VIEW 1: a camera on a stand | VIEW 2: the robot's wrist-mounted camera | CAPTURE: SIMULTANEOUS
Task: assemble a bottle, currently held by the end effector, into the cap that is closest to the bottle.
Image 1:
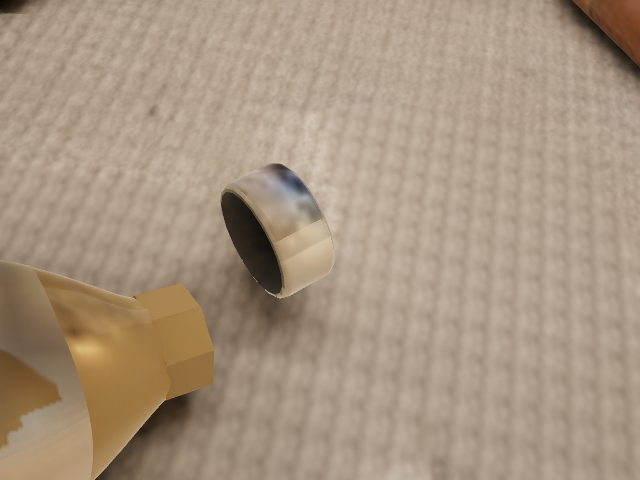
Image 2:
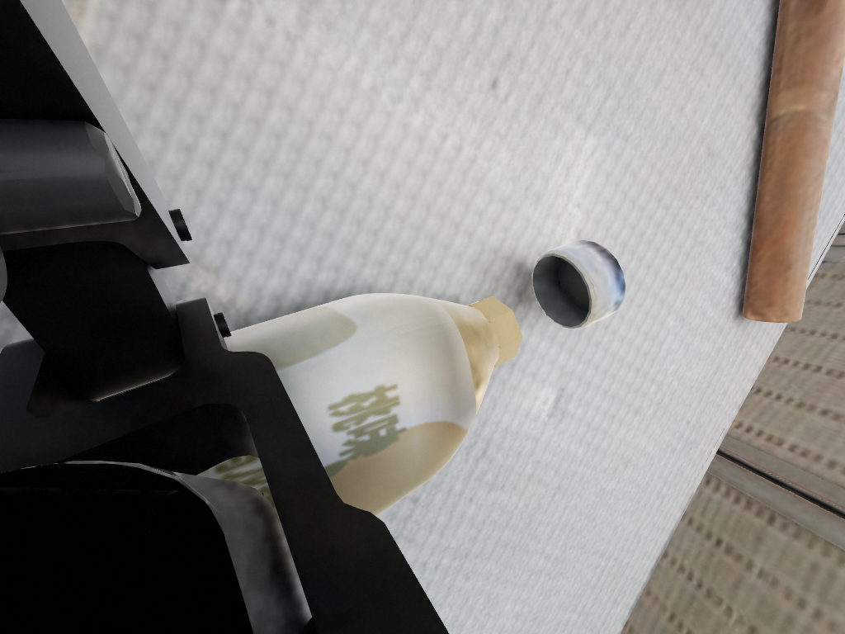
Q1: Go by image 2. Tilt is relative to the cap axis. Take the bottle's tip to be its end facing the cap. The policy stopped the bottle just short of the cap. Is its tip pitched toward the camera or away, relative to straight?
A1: Its tip is pitched away from the camera.
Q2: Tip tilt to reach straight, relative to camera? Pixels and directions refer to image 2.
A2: 14.8° toward the camera.
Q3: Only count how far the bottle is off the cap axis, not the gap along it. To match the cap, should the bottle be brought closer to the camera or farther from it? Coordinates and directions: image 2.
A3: Closer
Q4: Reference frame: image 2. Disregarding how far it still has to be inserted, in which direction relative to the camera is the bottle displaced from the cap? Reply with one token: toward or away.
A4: away
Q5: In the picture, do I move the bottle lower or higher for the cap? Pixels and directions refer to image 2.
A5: Move it higher in the picture.
